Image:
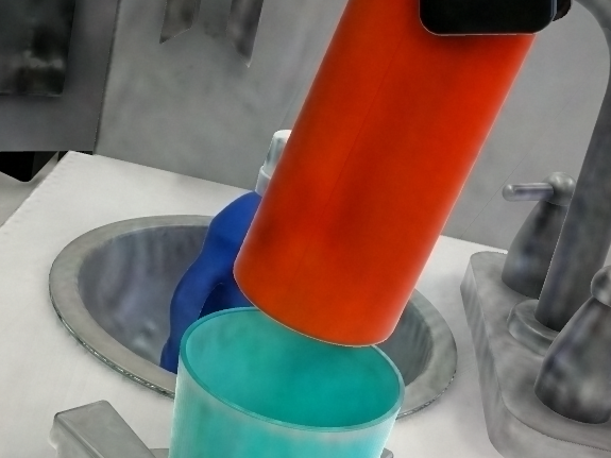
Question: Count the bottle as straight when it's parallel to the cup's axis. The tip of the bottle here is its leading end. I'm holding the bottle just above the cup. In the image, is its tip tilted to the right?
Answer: No
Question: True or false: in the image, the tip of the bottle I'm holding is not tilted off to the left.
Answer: False
